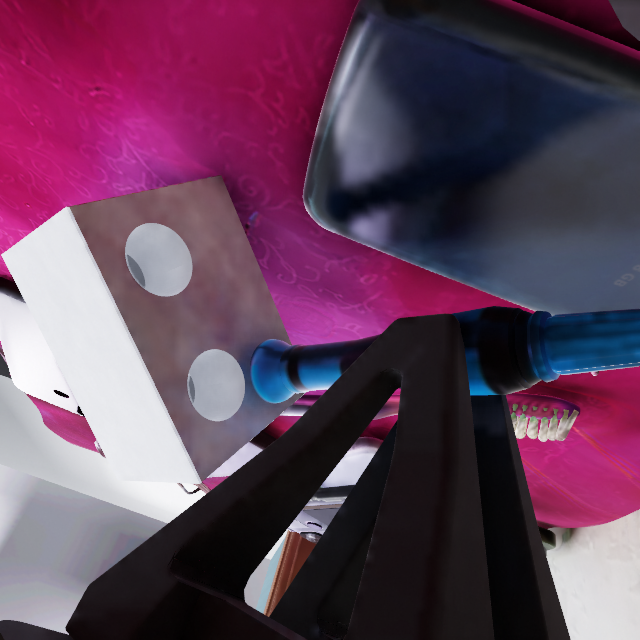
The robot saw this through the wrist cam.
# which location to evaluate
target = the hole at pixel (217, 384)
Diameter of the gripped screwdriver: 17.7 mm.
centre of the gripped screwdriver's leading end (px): [272, 371]
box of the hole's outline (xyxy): [187, 349, 245, 421]
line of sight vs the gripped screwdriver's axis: 43.2°
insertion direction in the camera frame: [-0.76, 0.18, 0.62]
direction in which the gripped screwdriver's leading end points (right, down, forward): [-0.75, 0.13, 0.65]
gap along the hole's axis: 4.4 mm
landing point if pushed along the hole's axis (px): [261, 372]
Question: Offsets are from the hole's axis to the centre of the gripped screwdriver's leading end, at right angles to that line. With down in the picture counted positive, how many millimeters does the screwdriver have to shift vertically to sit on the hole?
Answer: 1.3 mm
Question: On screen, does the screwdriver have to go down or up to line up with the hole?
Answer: Down
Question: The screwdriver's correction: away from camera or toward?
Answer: Toward the camera.
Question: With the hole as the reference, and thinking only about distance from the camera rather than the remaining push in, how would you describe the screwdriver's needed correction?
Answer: Closer to the camera
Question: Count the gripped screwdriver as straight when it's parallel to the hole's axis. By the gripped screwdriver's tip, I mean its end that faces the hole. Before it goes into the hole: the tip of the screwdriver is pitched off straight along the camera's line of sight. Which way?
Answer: Away from the lens
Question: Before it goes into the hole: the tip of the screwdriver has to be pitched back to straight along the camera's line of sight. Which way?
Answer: Toward the lens
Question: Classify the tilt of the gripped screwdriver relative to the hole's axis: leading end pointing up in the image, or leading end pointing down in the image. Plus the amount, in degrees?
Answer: 2.9° up
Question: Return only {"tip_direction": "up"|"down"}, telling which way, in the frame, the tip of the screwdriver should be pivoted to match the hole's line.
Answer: {"tip_direction": "down"}
